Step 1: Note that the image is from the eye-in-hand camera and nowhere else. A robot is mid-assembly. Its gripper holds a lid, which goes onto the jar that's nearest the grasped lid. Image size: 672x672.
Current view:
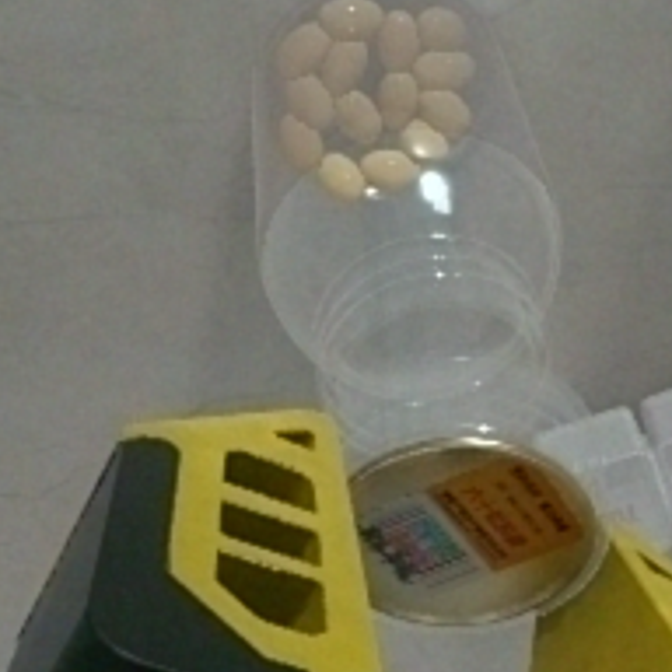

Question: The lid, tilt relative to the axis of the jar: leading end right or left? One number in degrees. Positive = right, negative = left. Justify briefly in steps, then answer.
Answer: Leading end at [454, 457]
10 mm back along its center line: [457, 512]
If it were straight, that would be at [465, 512]
The difference has a component of 8.0 px left
At about 7.76 px/mm, that's 8.0 / 7.76 = 1.0 mm
Its tail end leans asin(1.0 / 10) = 6° that way, so its leading end points right
Answer: 6
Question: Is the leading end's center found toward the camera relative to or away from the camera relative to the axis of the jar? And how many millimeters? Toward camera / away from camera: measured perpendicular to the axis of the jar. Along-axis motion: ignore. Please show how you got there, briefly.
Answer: Leading end at [454, 457], jar at [439, 388]
Gap along the axis ≈ 15.8 mm
Pushed straight on, it lands at [439, 380]
Its miss has a component of 8.3 px toward the camera
Scale that way ≈ 5.1 px/mm
Offset = 8.3 / 5.1 = 1.6 mm
Answer: toward, 1.6 mm
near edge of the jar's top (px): [421, 300]
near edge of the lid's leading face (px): [433, 348]
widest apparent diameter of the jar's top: 230 px
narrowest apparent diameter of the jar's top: 168 px
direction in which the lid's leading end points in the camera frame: [-0.03, -0.64, 0.77]
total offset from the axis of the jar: 1.6 mm
